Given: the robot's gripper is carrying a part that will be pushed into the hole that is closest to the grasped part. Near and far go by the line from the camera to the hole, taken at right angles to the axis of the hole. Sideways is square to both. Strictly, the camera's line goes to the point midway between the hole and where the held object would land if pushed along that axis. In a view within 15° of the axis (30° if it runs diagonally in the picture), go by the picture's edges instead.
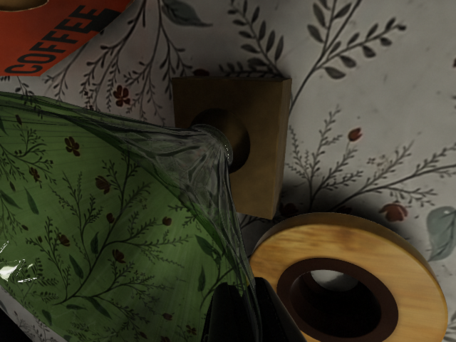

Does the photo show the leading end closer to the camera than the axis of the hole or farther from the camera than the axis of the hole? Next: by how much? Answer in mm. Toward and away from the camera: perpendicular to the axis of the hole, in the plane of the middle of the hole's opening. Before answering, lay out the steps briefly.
Leading end at (206, 151), hole at (217, 142)
Gap along the axis ≈ 7.4 mm
Pushed straight in, it lands at (212, 147)
Its miss has a component of 7.1 px farther from the camera
Scale that way ≈ 1.63 px/mm
Offset = 7.1 / 1.63 = 4.4 mm
So: 4.4 mm farther
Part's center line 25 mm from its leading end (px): (182, 175)
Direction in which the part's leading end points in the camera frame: [0.33, -0.47, 0.81]
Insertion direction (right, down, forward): [0.38, -0.35, 0.85]
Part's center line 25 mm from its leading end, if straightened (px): (179, 168)
